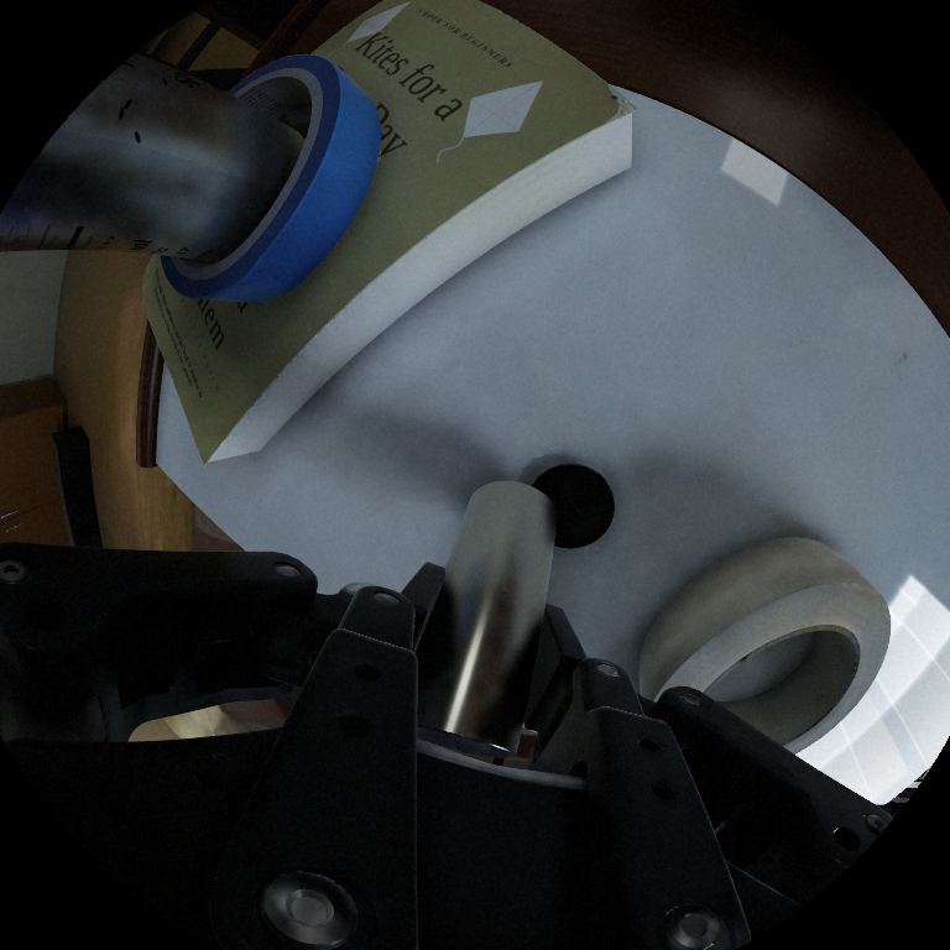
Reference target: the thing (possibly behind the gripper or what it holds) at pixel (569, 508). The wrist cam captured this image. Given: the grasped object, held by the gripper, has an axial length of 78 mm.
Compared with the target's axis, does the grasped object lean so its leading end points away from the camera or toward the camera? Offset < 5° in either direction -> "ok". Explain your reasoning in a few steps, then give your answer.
If it were straight, the grasped object would be seen about 24° from end-on
It's seen about 48° from end-on
Its back end leans 48 - 24 = 24° away from the camera, so its leading end points toward the camera
=> toward

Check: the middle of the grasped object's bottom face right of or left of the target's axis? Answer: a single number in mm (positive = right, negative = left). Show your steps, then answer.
Leading end at x=512, y=515, target at x=569, y=508
Gap along the axis ≈ 8.8 mm
Pushed straight on, it lands at x=516, y=506
Its miss has a component of 51.5 px left
Scale that way ≈ 2.71 px/mm
Offset = 51.5 / 2.71 = 19.0 mm
=> -19.0

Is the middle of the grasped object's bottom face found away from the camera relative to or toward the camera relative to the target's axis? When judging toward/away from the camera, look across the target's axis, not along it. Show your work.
Leading end at x=512, y=515, target at x=569, y=508
Gap along the axis ≈ 8.8 mm
Pushed straight on, it lands at x=516, y=506
Its miss has a component of 13.2 px away from the camera
Scale that way ≈ 2.54 px/mm
Offset = 13.2 / 2.54 = 5.2 mm
=> away

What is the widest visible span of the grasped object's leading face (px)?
90

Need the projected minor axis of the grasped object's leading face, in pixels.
61

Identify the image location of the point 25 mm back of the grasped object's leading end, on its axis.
x=497, y=573

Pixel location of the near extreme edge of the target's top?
x=583, y=466

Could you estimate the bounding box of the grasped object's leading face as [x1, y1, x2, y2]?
[469, 480, 557, 543]

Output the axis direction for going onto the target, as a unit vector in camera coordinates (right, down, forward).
[0.27, -0.27, 0.92]

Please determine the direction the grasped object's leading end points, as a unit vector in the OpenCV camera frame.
[0.24, -0.64, 0.73]

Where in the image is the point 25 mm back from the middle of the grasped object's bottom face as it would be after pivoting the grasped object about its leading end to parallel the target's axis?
x=496, y=546

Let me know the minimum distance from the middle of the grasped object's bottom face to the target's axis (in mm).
19.7
